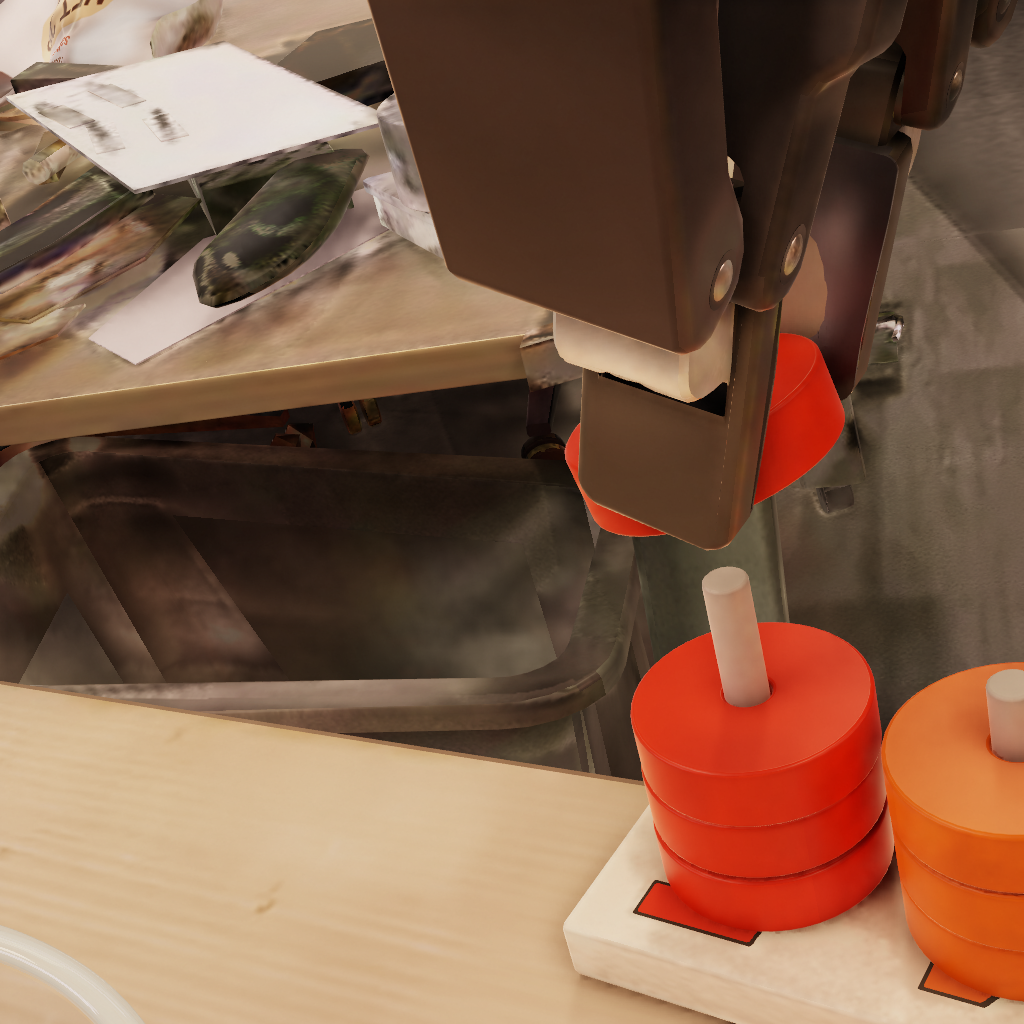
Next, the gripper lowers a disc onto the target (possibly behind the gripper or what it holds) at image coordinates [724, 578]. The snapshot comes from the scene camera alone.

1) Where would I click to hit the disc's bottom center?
(716, 463)
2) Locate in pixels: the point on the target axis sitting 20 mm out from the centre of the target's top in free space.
(700, 460)
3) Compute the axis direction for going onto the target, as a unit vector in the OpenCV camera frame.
[0.23, 0.84, 0.49]
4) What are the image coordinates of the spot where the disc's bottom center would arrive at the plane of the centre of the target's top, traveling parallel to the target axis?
(740, 587)
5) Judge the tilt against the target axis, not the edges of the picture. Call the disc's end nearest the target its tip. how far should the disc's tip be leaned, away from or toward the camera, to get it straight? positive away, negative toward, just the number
+7°
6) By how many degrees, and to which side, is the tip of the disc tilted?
12° to the right
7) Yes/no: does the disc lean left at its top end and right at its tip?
yes
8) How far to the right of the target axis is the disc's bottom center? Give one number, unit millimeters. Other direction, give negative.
+2
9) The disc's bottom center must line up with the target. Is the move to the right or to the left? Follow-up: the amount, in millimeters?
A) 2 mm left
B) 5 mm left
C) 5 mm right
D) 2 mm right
A
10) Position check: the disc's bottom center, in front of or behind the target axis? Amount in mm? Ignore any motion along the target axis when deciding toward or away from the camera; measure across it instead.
In front, 3 mm
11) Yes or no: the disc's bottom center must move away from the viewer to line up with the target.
Yes
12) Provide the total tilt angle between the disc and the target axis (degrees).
14°
